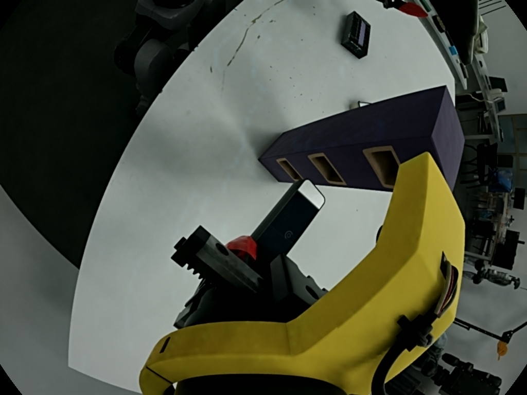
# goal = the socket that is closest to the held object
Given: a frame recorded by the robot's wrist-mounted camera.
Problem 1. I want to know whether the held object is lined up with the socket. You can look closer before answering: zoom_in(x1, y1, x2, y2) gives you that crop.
zoom_in(210, 120, 390, 300)
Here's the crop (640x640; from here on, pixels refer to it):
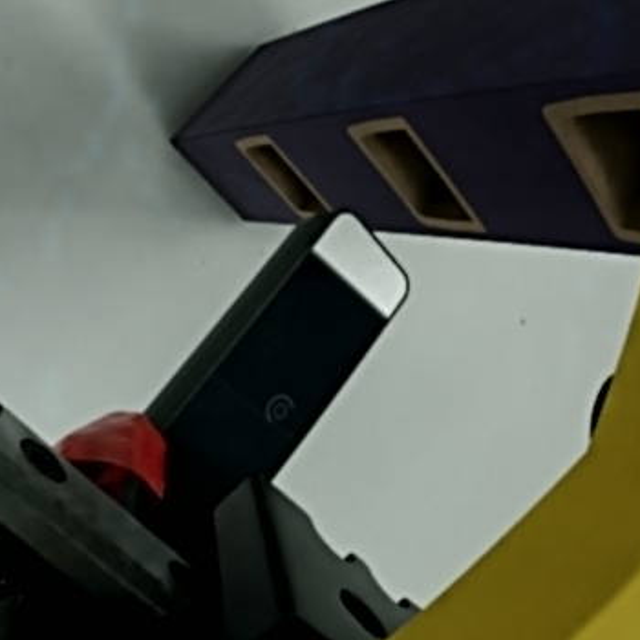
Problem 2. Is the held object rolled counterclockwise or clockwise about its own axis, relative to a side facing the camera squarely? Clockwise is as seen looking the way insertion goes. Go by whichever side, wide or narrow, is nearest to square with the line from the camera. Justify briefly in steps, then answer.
Across its leading end, its midline runs from (329, 207) to (391, 280)
Square to the camera, that would run from (319, 212) to (403, 276)
So it's rolled about 26° clockwise
=> Clockwise
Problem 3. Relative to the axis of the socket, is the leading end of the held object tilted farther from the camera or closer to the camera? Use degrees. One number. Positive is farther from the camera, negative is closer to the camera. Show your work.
If it were straight, the held object would be seen about 69° from end-on
It's seen about 64° from end-on
Its rear end leans 69 - 64 = 5° closer to the camera, so its leading end points farther from the camera
=> 5
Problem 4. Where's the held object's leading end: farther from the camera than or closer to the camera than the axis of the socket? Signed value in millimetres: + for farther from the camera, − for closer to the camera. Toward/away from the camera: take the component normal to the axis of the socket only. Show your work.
Leading end at (361, 244), socket at (414, 177)
Gap along the axis ≈ 23.7 mm
Pushed straight in, it lands at (416, 173)
Its miss has a component of 3.8 px closer to the camera
Scale that way ≈ 1.84 px/mm
Offset = 3.8 / 1.84 = 2.1 mm
=> -2.1
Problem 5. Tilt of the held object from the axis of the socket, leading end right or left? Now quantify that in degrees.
Left, 1°
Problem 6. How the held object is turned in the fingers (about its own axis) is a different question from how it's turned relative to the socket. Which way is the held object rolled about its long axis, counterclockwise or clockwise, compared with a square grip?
Clockwise
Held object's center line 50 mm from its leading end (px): (232, 412)
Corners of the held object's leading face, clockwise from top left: (309, 210), (349, 203), (413, 280), (371, 280)
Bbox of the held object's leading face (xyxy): [309, 203, 413, 280]
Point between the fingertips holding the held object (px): (171, 485)
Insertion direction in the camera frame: [0.64, -0.74, 0.18]
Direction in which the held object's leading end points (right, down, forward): [0.62, -0.73, 0.28]
